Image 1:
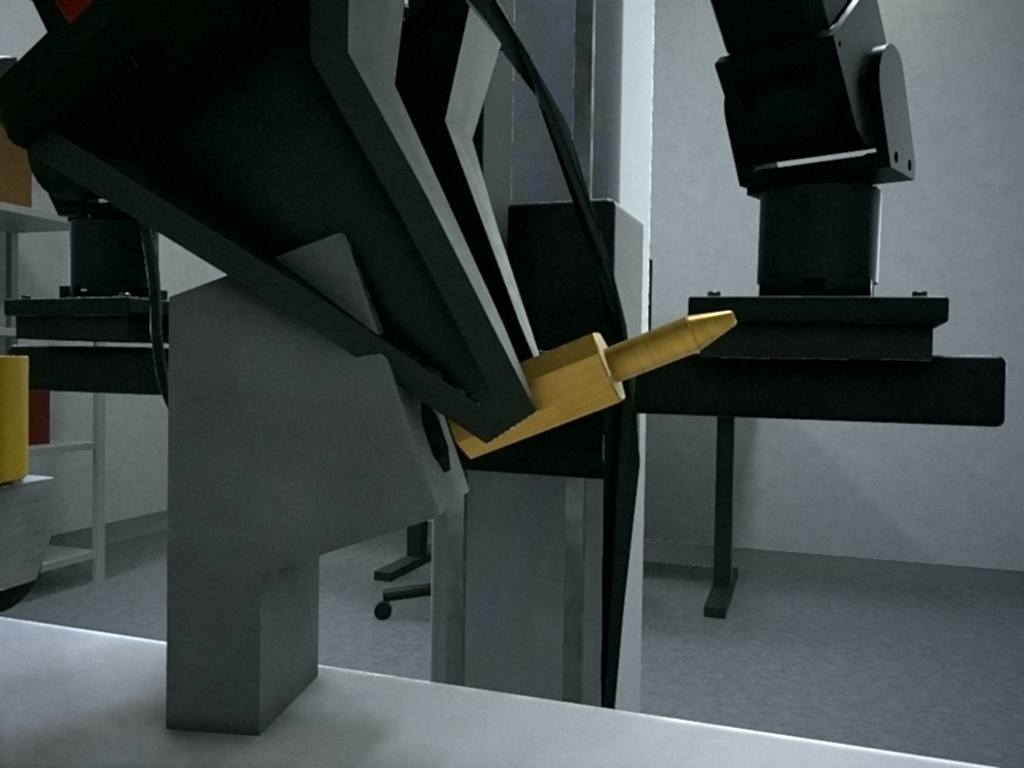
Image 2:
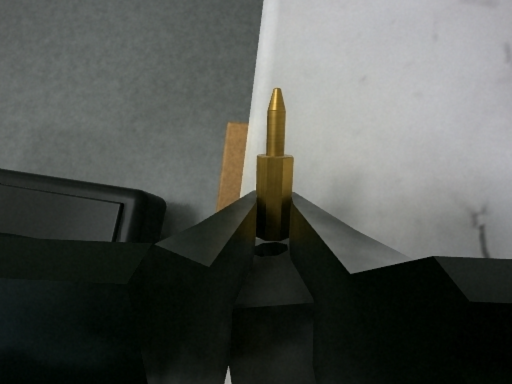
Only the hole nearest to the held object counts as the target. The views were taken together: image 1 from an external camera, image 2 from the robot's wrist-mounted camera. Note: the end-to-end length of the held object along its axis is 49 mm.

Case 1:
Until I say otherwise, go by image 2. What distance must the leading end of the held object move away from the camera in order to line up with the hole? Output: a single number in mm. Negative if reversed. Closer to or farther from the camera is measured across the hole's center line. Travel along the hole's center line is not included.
0

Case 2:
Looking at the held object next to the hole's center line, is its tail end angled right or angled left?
right

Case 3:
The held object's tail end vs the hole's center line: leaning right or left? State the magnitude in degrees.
right, 8°

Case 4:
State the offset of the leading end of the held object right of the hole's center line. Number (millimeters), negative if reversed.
2

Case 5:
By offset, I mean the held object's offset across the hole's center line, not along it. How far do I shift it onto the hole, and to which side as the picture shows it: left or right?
2 mm to the left

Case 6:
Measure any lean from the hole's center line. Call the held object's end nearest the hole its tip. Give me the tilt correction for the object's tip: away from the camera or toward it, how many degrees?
Toward the camera, 3°

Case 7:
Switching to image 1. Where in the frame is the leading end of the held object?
[460, 425]

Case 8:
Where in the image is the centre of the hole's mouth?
[435, 435]

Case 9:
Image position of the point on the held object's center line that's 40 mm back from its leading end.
[679, 338]

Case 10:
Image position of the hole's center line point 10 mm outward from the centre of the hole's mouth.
[488, 417]

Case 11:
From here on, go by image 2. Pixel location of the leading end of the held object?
[272, 234]

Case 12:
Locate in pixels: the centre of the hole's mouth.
[269, 248]

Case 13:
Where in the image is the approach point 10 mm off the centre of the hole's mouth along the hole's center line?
[266, 222]

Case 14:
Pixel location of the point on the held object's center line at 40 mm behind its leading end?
[276, 118]

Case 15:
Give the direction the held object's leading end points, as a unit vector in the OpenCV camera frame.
[-0.02, 0.97, 0.23]

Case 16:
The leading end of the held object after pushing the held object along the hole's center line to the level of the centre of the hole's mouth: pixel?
[273, 248]

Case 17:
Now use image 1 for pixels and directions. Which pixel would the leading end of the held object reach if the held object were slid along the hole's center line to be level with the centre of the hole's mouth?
[433, 434]

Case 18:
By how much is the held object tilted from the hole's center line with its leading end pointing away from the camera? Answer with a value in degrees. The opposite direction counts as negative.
8

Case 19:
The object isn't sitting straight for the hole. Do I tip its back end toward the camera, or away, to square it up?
Away

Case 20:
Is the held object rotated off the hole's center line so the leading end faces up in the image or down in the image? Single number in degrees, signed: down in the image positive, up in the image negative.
3

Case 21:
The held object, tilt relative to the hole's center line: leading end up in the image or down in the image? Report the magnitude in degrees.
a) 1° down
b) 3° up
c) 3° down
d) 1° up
c
